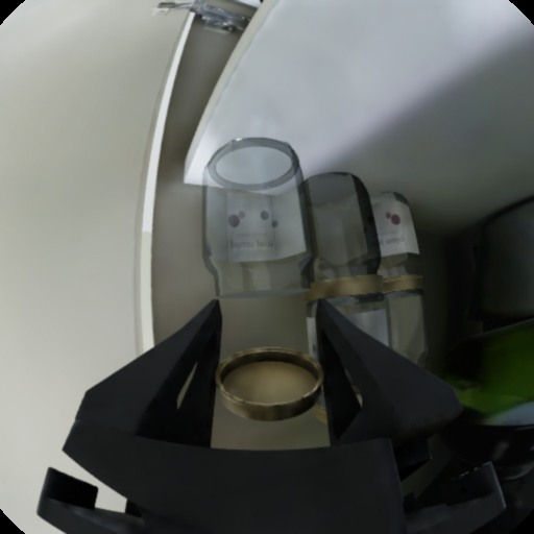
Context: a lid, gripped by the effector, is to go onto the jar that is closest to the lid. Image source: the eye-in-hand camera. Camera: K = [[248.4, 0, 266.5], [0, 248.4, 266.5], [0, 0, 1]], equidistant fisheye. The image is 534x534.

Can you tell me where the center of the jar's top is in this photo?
(263, 294)
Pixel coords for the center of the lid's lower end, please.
(269, 370)
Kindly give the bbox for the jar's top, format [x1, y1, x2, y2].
[216, 288, 310, 298]
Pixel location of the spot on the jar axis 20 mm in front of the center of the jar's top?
(267, 340)
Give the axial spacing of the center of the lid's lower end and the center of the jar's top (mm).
34.0
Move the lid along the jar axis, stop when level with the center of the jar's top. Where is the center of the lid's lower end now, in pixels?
(263, 294)
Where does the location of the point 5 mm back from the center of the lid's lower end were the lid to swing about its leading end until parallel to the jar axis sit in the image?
(270, 381)
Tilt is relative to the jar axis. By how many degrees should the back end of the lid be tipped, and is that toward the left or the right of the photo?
3°, toward the right.
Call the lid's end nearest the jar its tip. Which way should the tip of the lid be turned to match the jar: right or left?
Left
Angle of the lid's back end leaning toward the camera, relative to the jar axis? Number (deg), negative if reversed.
-19
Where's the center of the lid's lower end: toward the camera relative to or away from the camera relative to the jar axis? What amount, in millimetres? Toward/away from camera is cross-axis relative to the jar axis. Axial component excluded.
Unclear from this view: somewhere between 6.0 mm toward and 21.0 mm away. A closer look or another angle would help.
